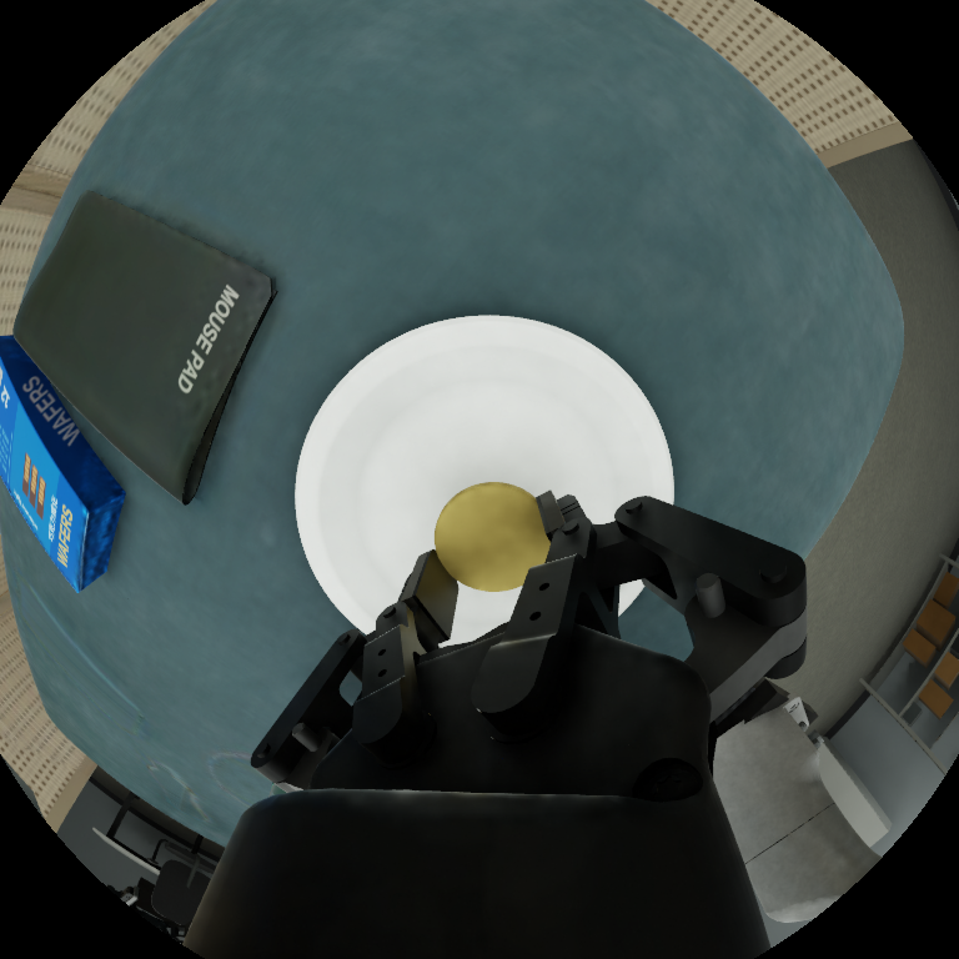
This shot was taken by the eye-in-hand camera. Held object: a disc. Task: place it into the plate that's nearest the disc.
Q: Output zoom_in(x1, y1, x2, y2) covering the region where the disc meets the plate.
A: zoom_in(210, 190, 790, 770)
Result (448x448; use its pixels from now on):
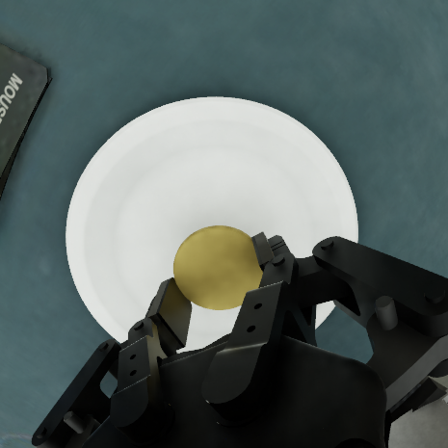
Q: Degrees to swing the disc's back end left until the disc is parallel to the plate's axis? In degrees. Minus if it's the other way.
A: -6
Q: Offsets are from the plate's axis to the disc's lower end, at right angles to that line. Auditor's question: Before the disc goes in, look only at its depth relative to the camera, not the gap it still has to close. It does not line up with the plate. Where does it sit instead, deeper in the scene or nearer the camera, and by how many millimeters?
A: Nearer the camera, 8 mm
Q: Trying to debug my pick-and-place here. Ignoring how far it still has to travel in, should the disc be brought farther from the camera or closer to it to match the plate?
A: Farther
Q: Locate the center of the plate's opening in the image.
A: (217, 260)
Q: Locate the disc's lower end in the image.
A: (219, 267)
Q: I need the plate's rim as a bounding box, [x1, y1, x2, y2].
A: [84, 120, 342, 361]
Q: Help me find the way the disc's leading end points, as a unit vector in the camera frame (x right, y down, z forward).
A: [0.05, -0.30, 0.95]
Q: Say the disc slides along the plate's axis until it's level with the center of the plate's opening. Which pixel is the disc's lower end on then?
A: (215, 248)
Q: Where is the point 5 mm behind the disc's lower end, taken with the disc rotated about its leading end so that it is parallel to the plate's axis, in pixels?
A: (220, 271)
